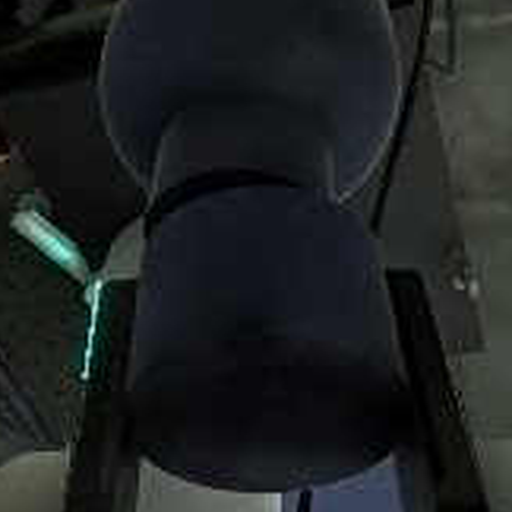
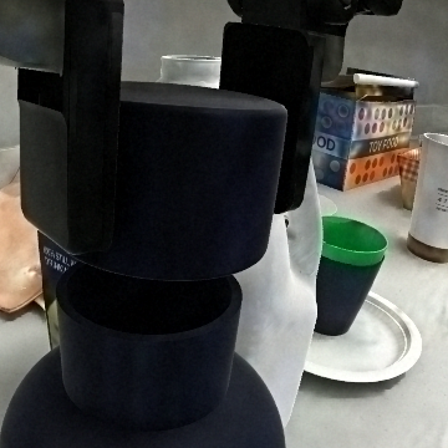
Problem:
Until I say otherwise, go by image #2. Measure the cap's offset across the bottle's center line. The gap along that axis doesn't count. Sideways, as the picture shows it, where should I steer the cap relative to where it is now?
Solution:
Further left
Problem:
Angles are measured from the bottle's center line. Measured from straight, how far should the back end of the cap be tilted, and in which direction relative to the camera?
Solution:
1.7°, toward the camera
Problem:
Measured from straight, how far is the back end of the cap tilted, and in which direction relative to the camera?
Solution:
1.7°, away from the camera
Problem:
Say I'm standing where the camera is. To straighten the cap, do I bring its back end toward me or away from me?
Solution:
Toward
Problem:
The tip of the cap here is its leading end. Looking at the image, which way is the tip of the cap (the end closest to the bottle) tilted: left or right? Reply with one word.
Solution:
left
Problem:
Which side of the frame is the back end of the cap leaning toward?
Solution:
Right
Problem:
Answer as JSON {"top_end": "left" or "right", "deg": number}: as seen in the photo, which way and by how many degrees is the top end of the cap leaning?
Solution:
{"top_end": "right", "deg": 2.8}
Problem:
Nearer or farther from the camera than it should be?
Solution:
farther
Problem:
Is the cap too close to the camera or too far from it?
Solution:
Too far
